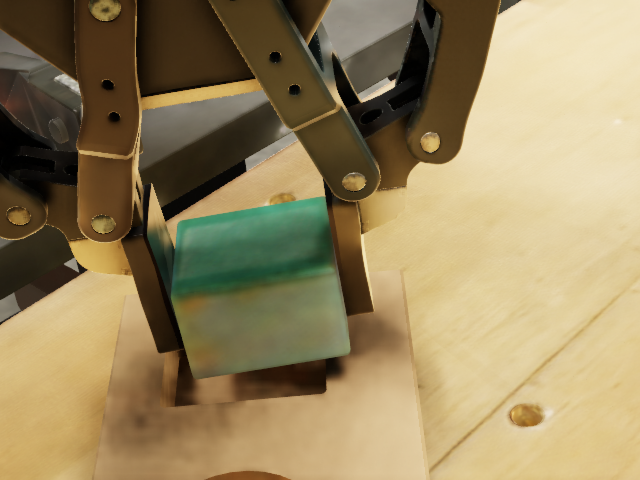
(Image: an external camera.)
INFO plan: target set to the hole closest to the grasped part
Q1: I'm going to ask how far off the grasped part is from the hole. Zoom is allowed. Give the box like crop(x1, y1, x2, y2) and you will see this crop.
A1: crop(50, 90, 440, 480)
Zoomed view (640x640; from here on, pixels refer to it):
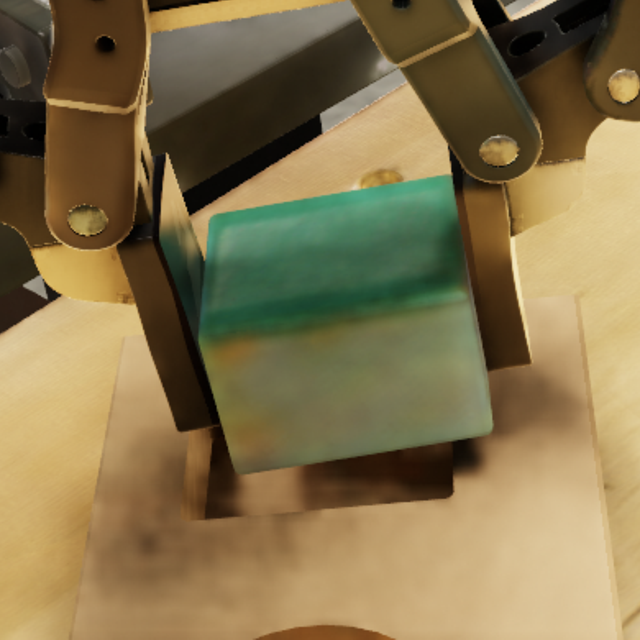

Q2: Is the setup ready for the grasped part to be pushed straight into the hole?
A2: Not yet. Tilt the grasped part's rear end 3° to the right and 4° nearer to the camera, pivoting on its lower end. Shift the grasped part 7.7 mm to the left and 2.0 mm nearer to the camera. Then push it straight in.

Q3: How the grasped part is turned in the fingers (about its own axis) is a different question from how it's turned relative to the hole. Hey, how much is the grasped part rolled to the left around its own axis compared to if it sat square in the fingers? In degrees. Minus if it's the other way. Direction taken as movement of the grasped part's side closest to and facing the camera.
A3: 0

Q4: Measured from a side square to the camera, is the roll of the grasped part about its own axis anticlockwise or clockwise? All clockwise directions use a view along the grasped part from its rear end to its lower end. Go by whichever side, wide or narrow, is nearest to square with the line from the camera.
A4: clockwise

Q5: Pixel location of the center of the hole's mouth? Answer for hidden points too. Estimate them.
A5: (319, 427)

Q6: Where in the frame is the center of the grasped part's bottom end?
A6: (362, 389)

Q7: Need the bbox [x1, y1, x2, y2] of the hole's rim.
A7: [177, 341, 454, 522]

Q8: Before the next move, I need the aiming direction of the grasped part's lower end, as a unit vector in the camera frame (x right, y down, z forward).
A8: [0.17, 0.85, 0.50]

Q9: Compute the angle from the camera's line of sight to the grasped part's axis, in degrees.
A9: 56°

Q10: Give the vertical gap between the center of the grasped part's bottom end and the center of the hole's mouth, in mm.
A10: 4.6 mm

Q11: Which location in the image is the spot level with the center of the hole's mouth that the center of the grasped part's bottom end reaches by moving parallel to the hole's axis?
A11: (366, 412)

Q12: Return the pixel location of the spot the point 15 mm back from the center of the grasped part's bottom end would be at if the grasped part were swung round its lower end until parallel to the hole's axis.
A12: (351, 312)
